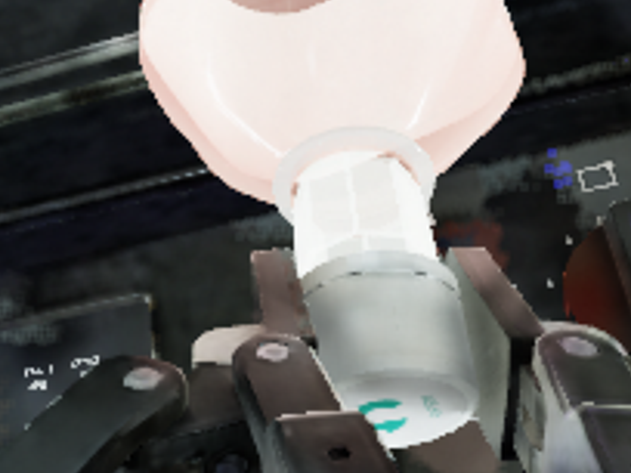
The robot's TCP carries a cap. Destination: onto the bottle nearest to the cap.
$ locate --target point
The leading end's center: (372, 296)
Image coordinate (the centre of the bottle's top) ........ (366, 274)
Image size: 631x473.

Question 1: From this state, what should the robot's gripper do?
Tilt the cap's tail end 4° to the near side, pivoting on its leading end. Move the cap 2.1 mm to the near side. Then guide it straight on.
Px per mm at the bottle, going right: 5.4
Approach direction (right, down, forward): [-0.02, -0.69, 0.73]
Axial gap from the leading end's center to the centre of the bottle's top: 3.6 mm
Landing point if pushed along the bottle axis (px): (369, 280)
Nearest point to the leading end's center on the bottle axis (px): (369, 290)
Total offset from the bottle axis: 2.1 mm
